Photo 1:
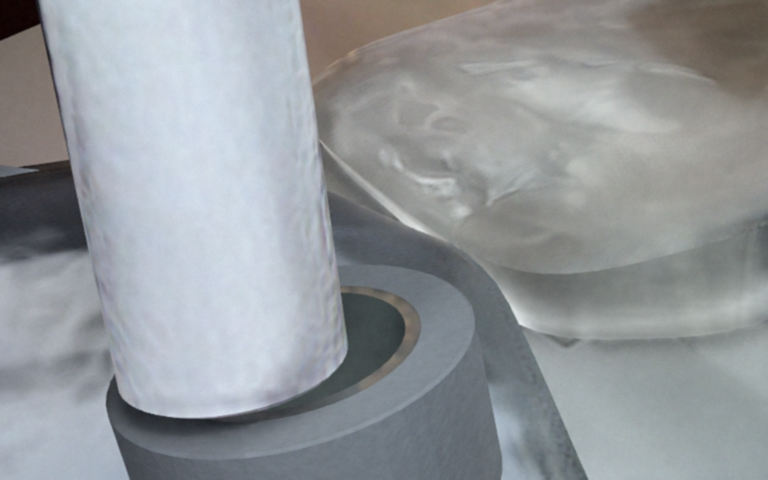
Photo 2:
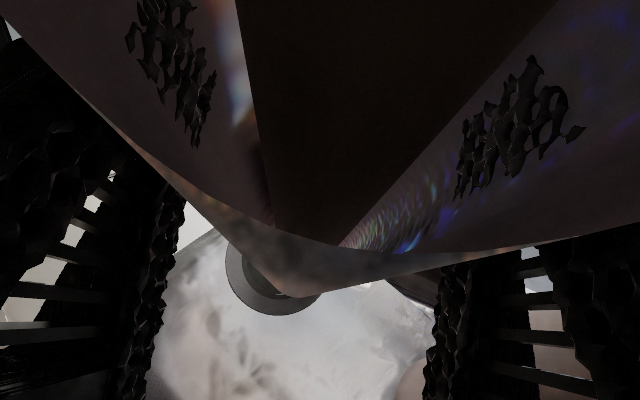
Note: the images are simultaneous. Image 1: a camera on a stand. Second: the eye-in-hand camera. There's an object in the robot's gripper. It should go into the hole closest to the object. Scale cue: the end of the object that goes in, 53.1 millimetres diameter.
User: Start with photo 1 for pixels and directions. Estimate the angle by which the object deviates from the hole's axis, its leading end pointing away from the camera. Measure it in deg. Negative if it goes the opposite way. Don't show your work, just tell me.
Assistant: -3
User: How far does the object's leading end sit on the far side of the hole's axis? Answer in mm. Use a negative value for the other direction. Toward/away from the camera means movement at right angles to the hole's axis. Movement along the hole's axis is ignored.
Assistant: -7.6
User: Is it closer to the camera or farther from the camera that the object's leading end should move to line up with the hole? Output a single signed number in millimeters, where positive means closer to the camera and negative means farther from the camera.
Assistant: -7.6
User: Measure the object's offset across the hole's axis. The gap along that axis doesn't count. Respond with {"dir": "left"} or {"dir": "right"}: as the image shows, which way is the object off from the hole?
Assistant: {"dir": "left"}
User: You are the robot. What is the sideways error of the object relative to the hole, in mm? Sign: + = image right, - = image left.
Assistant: -13.4 mm
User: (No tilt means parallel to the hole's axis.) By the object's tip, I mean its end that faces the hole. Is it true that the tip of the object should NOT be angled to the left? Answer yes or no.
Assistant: yes
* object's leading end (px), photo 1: [234, 366]
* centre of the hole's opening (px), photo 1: [289, 347]
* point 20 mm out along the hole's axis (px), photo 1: [269, 272]
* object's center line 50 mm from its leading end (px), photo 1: [197, 156]
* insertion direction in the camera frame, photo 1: [0.20, 0.90, 0.39]
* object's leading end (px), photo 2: [299, 263]
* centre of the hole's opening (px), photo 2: [280, 259]
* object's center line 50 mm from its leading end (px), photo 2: [301, 256]
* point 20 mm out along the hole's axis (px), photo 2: [282, 257]
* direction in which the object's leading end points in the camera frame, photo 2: [-0.09, 0.29, 0.95]
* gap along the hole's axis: 3.1 mm
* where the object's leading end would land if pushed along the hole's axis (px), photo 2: [298, 264]
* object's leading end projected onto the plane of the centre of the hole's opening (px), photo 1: [237, 377]
